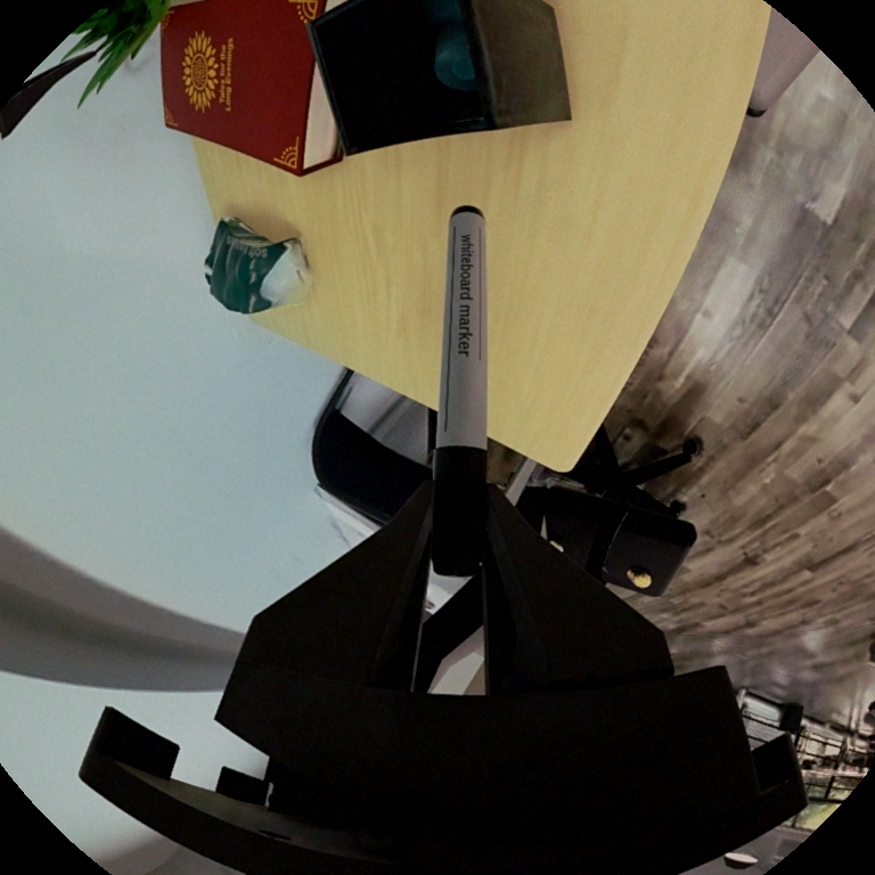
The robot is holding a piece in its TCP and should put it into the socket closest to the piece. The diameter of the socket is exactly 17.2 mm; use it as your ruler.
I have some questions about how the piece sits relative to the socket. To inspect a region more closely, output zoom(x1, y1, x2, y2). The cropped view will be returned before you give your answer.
zoom(220, 0, 700, 480)
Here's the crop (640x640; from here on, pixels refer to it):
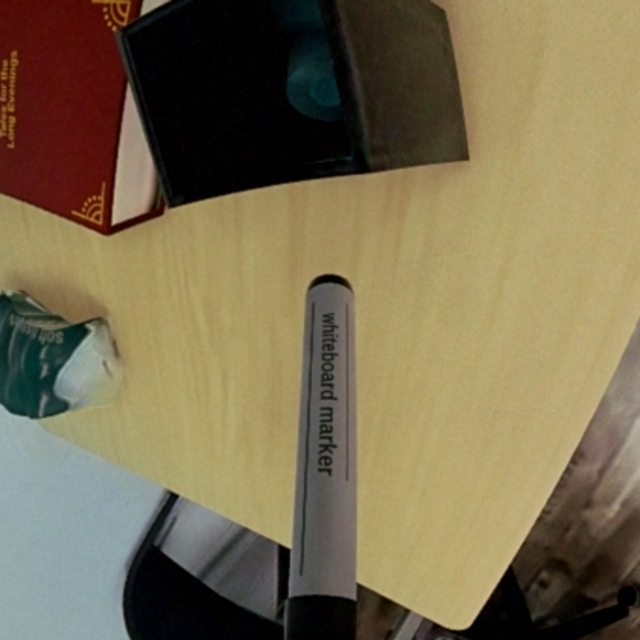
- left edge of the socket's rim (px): (309, 92)
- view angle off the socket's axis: 34 degrees
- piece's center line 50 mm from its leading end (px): (328, 409)
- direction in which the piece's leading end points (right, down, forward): [0.05, -0.97, 0.23]
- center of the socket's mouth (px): (329, 92)
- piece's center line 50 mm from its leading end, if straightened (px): (328, 427)
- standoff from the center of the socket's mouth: 12.2 cm
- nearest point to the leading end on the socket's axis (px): (330, 293)
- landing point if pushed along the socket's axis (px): (329, 86)
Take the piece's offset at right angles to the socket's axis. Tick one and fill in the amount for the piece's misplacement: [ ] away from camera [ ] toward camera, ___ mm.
Toward camera, 4 mm
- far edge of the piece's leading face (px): (330, 303)
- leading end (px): (330, 287)
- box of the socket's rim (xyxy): [309, 78, 348, 106]
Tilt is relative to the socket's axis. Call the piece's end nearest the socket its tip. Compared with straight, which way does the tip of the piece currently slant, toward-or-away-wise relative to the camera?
Away from the camera
